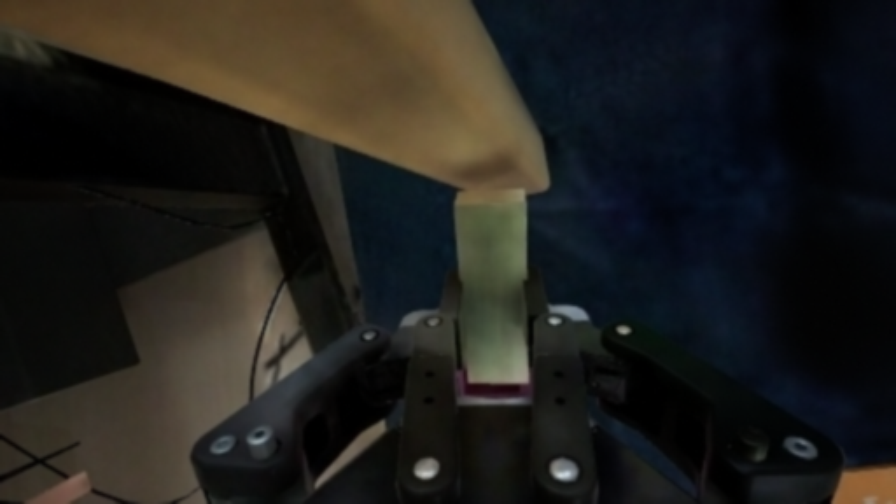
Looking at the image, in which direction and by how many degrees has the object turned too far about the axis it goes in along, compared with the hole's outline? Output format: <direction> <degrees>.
clockwise 5.4
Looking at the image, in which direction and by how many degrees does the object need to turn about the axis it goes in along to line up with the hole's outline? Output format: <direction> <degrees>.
counterclockwise 5.4
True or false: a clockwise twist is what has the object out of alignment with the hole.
True
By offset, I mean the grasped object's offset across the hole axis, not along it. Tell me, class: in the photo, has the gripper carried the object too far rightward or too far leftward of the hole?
It has carried it too far rightward.
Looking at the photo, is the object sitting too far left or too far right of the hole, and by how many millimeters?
Too far right, 2.8 mm
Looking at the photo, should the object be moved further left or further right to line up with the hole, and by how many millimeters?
Further left, 2.8 mm
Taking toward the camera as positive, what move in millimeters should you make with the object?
-2.8 mm
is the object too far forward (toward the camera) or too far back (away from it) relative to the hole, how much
too far forward, 2.8 mm
